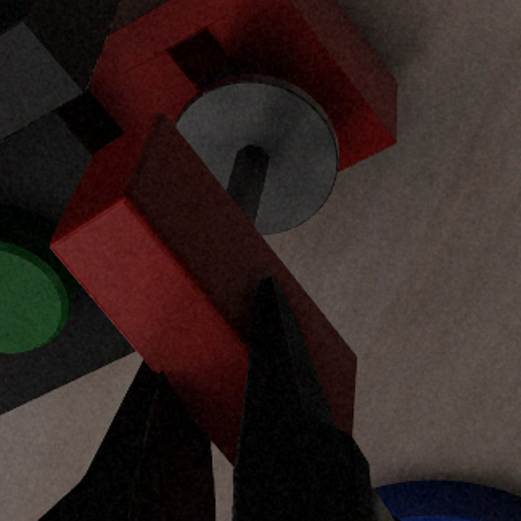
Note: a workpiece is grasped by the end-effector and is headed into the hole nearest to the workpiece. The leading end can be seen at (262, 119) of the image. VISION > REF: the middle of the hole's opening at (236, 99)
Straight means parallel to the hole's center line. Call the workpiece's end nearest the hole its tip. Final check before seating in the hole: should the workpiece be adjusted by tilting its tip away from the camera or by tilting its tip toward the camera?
It should be adjusted by tilting its tip 9° toward the camera.
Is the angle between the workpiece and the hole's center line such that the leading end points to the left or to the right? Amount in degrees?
2° right
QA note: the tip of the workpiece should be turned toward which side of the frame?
Left
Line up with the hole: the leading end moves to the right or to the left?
Left
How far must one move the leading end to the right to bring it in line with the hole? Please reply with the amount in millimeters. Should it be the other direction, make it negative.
-4.8
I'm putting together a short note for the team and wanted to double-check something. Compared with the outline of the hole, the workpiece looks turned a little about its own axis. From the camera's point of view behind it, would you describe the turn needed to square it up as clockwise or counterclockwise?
Clockwise
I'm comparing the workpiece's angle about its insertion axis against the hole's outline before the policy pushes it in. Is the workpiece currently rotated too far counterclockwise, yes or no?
Yes.
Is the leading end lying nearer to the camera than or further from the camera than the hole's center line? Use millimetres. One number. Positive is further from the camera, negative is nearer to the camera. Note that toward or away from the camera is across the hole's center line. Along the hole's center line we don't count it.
0.3
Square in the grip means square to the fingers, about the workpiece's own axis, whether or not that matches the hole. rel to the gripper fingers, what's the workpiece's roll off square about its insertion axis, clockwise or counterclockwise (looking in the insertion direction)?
counterclockwise
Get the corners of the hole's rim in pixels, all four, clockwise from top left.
(169, 50), (207, 28), (301, 147), (263, 167)
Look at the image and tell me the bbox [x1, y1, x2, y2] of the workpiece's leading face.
[208, 56, 316, 181]
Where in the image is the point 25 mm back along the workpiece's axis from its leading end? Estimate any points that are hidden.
(244, 190)
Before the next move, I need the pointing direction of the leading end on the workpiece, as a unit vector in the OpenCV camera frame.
[0.11, -0.33, 0.94]
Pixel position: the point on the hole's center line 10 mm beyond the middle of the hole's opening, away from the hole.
(229, 134)
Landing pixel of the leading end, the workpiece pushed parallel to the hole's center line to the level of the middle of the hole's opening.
(264, 106)
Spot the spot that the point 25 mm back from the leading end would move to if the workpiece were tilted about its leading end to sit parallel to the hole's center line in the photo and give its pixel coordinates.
(246, 215)
